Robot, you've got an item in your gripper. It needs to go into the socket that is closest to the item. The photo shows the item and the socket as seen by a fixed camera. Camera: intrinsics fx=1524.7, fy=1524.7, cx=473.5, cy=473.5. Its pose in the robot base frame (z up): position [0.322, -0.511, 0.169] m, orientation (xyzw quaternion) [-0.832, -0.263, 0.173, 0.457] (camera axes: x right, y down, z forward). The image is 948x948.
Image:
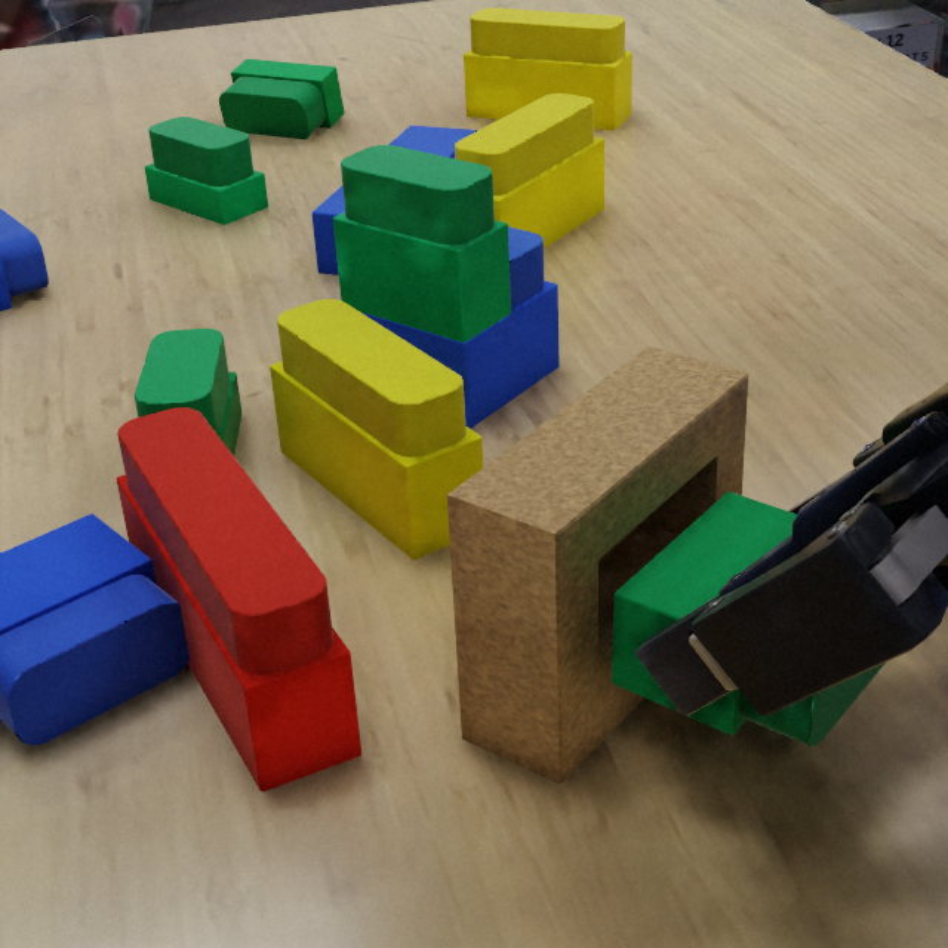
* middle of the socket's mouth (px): (659, 553)
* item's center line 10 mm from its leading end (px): (702, 596)
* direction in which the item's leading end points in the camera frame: [-0.80, -0.30, 0.52]
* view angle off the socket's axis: 66 degrees
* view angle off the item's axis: 67 degrees
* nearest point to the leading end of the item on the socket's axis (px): (675, 559)
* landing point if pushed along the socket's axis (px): (656, 578)
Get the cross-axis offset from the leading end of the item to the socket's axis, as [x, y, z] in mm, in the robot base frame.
[0.0, 1.8, 7.7]
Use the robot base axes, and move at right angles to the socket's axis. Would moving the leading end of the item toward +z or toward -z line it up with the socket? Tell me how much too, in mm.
+z, 8 mm
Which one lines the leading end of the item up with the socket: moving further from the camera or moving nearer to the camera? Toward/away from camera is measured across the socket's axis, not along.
nearer
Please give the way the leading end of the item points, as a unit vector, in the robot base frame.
[-1.00, 0.01, 0.02]
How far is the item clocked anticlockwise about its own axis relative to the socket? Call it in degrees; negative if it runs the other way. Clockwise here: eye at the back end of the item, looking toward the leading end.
-1
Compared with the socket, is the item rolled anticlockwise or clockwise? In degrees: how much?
clockwise, 1 degree
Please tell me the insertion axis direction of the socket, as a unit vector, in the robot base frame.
[-1.00, 0.00, 0.00]
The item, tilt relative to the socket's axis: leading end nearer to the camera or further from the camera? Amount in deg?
0 degrees
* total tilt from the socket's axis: 1 degree
